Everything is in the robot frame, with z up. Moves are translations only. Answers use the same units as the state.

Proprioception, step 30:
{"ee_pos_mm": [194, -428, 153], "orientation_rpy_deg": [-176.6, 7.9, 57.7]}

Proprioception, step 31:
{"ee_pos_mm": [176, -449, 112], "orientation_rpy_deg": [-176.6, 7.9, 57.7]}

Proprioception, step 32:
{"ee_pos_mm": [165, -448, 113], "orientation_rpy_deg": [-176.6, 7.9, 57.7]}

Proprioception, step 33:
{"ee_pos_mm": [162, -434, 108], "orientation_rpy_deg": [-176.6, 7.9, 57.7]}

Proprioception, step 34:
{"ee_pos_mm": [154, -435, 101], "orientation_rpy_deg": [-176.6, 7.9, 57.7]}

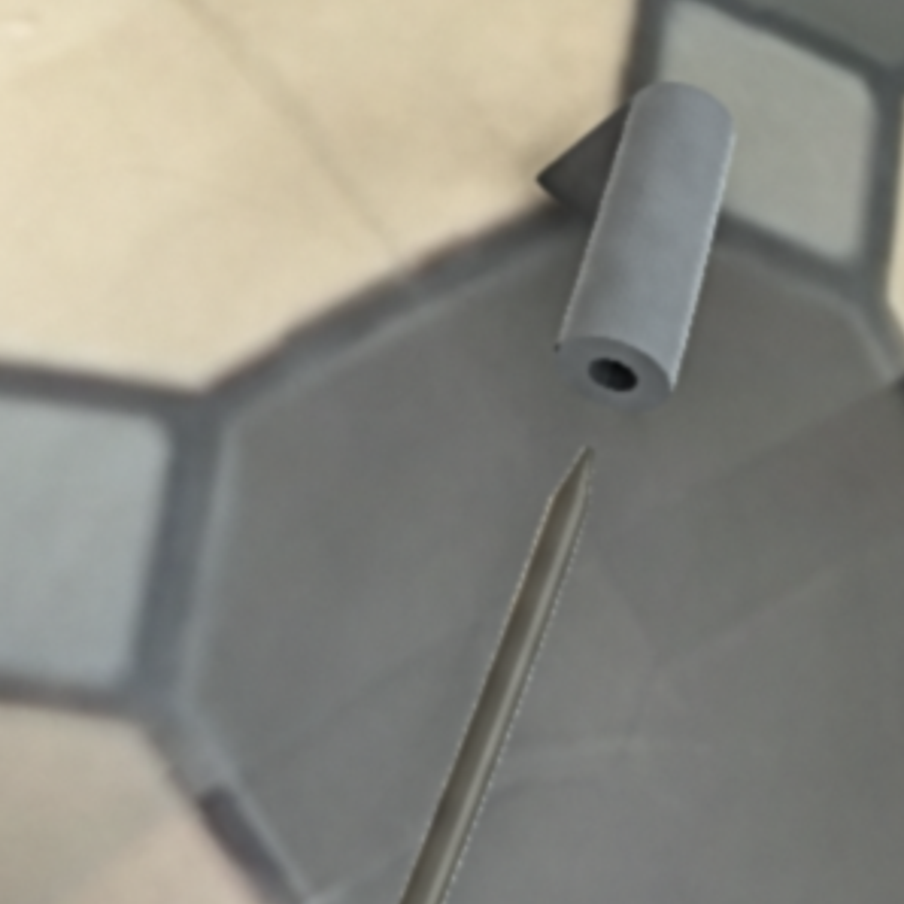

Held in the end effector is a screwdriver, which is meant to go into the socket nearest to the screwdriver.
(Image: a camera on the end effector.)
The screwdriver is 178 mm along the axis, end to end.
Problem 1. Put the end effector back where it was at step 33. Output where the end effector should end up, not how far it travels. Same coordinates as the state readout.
[162, -434, 108]
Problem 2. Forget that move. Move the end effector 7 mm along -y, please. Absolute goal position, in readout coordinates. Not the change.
[154, -442, 101]
